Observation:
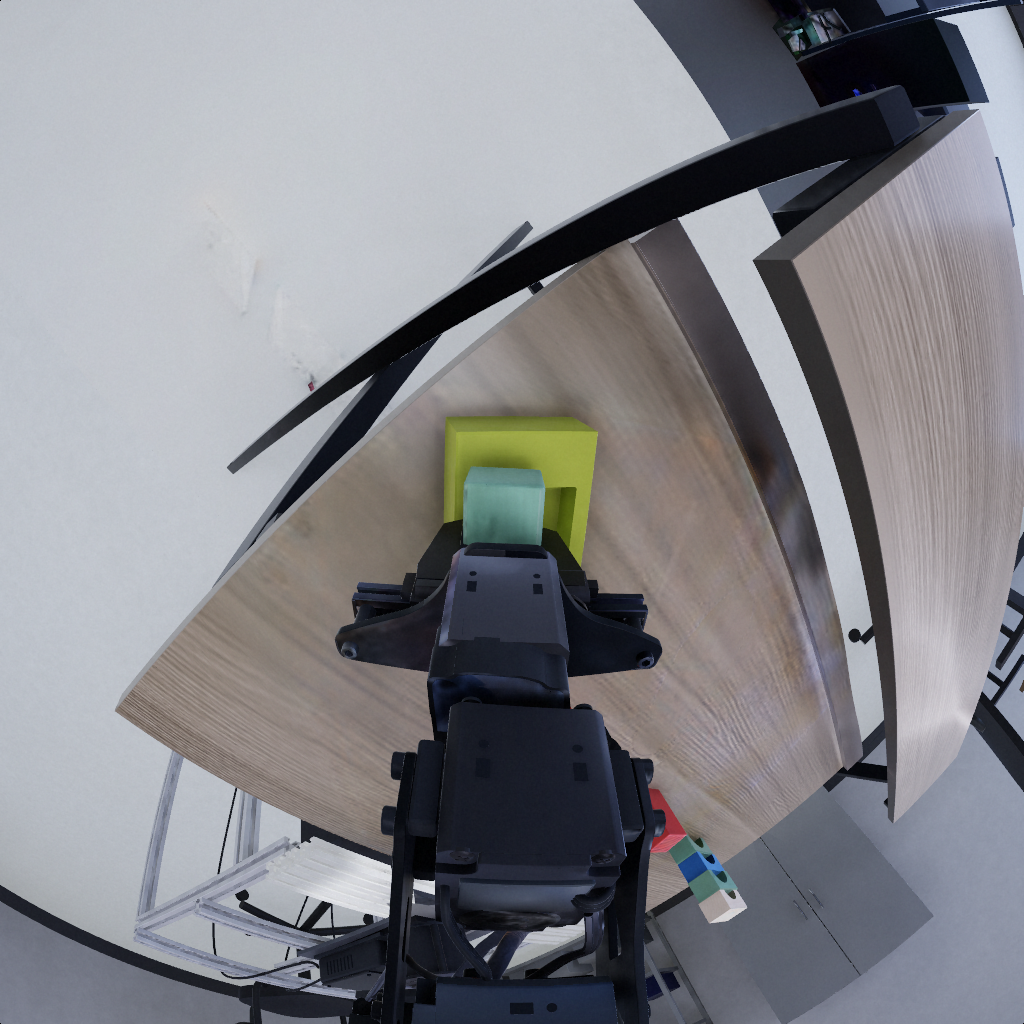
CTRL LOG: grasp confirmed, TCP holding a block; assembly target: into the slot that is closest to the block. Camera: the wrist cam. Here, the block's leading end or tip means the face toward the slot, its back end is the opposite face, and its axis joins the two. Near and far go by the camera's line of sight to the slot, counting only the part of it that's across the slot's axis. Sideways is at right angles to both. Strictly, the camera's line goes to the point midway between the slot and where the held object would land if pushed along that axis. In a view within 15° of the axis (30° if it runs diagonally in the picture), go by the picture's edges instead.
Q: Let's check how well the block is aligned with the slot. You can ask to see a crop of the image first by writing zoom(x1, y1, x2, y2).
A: zoom(370, 340, 700, 670)
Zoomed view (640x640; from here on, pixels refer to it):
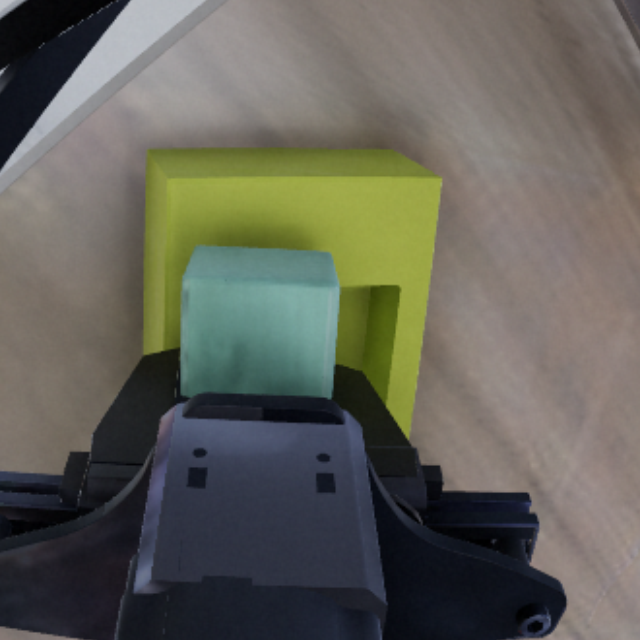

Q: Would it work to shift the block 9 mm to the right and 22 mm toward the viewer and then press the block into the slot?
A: No. That move goes the wrong way. Tilt the block's back end 10 deg to the right and 14 deg away from the viewer, pivoting on its leading end. Move the block 9 mm to the right and 22 mm away from the viewer. Then guide it straight in.

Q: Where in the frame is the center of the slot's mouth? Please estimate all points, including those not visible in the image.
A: [324, 412]

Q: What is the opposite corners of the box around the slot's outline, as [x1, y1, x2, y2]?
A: [253, 284, 401, 530]

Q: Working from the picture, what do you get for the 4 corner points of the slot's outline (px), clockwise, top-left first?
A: [268, 288], [401, 284], [372, 517], [253, 530]

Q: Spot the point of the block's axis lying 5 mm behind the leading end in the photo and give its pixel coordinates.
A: [257, 392]

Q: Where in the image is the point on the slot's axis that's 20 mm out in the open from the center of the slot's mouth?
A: [352, 453]

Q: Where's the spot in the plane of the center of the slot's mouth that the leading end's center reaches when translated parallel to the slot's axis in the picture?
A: [246, 366]

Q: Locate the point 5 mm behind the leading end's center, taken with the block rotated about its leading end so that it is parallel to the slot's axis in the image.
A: [263, 394]

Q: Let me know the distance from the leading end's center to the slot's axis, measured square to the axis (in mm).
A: 24
